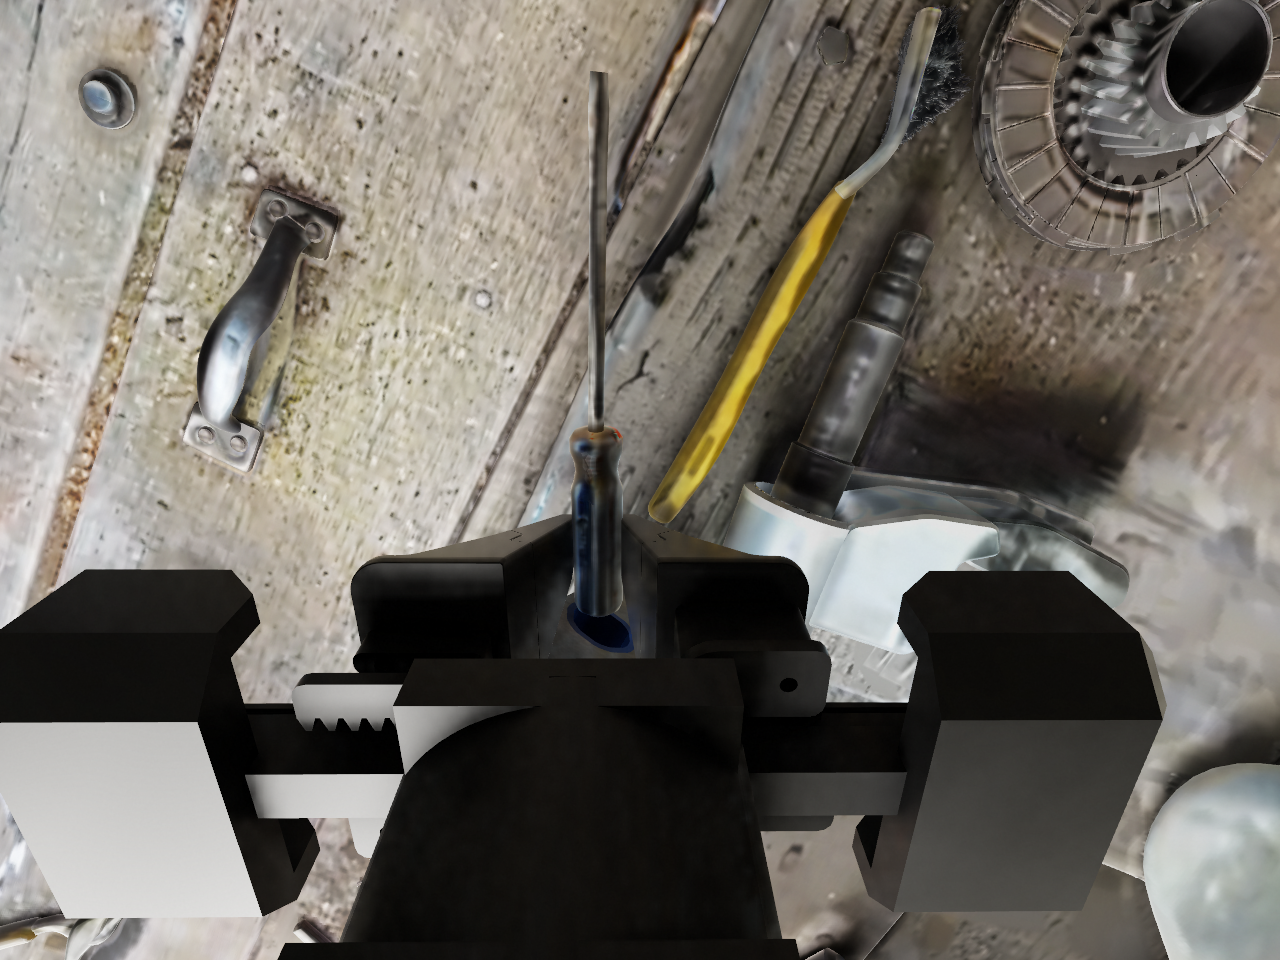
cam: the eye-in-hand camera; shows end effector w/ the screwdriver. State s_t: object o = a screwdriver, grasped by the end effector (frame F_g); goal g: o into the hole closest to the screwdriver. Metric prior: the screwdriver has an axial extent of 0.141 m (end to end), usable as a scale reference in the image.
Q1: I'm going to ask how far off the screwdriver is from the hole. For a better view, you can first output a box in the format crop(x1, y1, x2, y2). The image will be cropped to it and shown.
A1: crop(510, 470, 790, 750)
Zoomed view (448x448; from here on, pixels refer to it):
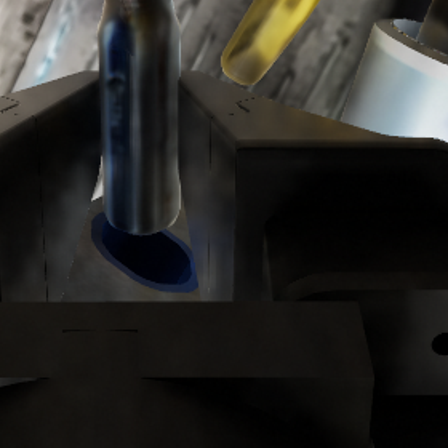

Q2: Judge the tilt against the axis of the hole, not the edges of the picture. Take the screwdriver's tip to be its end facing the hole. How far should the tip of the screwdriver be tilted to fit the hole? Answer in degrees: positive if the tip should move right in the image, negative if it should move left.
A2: -25°

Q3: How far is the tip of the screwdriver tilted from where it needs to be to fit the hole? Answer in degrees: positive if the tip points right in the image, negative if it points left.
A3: +25°

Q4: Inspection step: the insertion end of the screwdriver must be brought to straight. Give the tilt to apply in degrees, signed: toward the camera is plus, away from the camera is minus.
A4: 11°

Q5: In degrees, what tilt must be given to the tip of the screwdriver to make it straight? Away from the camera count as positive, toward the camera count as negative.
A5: -11°
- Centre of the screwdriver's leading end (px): [141, 222]
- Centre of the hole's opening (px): [146, 250]
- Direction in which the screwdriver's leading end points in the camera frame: [-0.02, 0.93, 0.38]
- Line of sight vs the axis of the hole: 63°
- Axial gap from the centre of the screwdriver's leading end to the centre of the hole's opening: 5.0 mm
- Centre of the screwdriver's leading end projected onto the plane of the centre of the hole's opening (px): [130, 244]
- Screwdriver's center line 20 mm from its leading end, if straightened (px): [190, 136]
